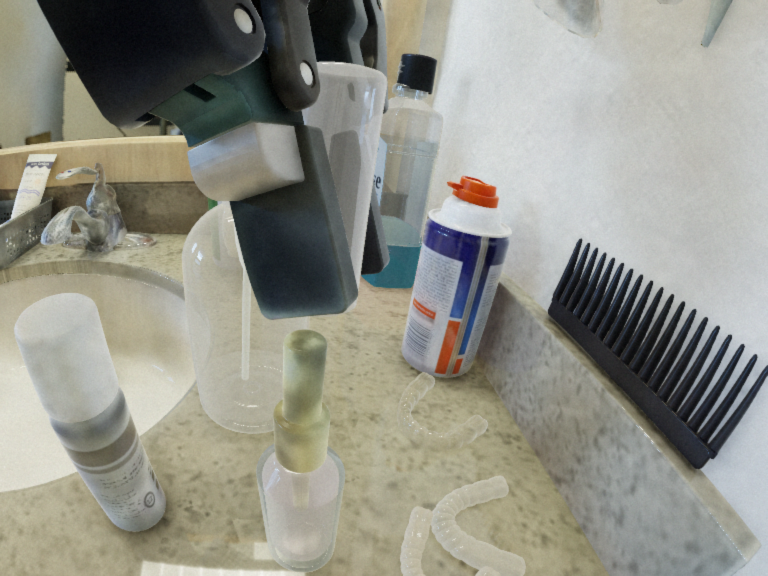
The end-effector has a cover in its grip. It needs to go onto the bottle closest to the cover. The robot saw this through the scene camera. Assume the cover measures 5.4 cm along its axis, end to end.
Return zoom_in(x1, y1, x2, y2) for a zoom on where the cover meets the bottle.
zoom_in(190, 60, 540, 410)
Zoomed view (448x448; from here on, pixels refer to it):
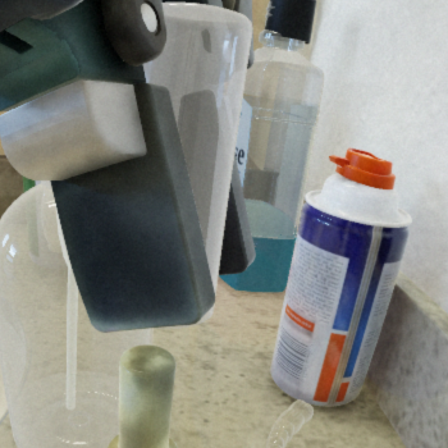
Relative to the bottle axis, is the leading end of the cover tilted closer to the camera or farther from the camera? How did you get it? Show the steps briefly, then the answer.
If it were straight, the cover would be seen about 62° from end-on
It's seen about 66° from end-on
Its rear end leans 66 - 62 = 4° farther from the camera, so its leading end points closer to the camera
=> closer
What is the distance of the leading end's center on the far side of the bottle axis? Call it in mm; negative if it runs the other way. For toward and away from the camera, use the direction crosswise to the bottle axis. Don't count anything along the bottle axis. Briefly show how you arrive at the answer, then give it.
Leading end at (160, 303), bottle at (148, 358)
Gap along the axis ≈ 13.3 mm
Pushed straight on, it lands at (156, 360)
Its miss has a component of 1.6 px closer to the camera
Scale that way ≈ 2.73 px/mm
Offset = 1.6 / 2.73 = 0.6 mm
=> -0.6
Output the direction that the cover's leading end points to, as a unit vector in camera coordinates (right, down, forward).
[-0.14, 0.92, 0.37]
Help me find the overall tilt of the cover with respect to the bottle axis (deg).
4 deg
